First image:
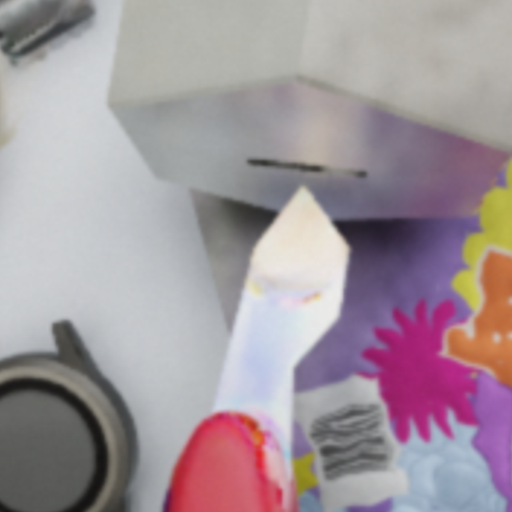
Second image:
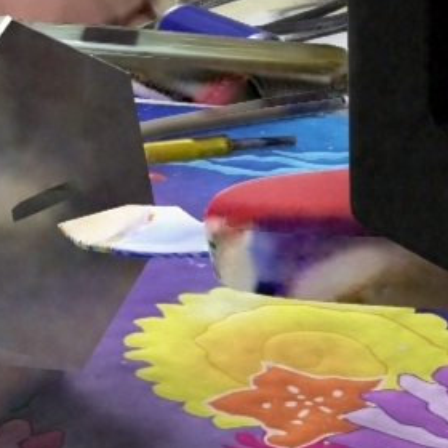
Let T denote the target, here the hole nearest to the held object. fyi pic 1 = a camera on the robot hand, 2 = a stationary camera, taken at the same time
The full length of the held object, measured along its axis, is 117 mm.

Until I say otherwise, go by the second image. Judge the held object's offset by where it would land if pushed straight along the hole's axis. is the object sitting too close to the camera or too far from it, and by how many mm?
too far from the camera, 1.0 mm
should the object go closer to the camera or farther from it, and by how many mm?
closer to the camera, 1.0 mm
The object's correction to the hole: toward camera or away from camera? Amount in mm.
Toward camera, 1.0 mm.
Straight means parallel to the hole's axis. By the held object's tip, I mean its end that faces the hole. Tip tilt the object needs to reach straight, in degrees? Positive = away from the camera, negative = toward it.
+4°
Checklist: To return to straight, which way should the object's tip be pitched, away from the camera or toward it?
The tip should be pitched 4° away from the camera.
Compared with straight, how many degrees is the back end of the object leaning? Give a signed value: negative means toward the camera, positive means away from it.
+4°
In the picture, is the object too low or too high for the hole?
It's too low in the picture.
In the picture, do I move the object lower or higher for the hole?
Move it higher in the picture.
